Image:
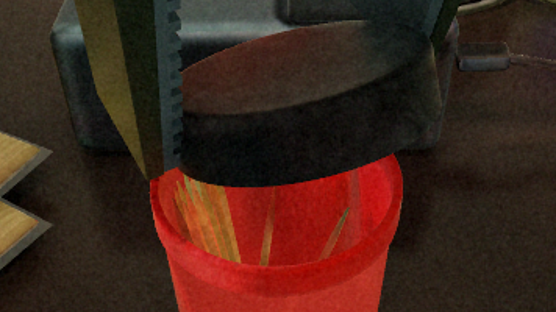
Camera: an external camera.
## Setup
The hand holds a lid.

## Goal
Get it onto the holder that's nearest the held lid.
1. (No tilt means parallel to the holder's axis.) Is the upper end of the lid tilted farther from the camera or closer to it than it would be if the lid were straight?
farther

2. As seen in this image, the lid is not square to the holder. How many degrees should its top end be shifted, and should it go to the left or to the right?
11 degrees, to the right

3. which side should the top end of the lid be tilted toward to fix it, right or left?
right

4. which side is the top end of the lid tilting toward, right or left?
left

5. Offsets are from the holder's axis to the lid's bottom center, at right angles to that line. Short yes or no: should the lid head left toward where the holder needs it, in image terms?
Yes

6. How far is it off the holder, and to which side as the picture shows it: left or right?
6 mm to the right

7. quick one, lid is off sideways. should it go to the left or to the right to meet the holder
to the left

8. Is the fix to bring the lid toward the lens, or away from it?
Toward the lens, 4 mm.
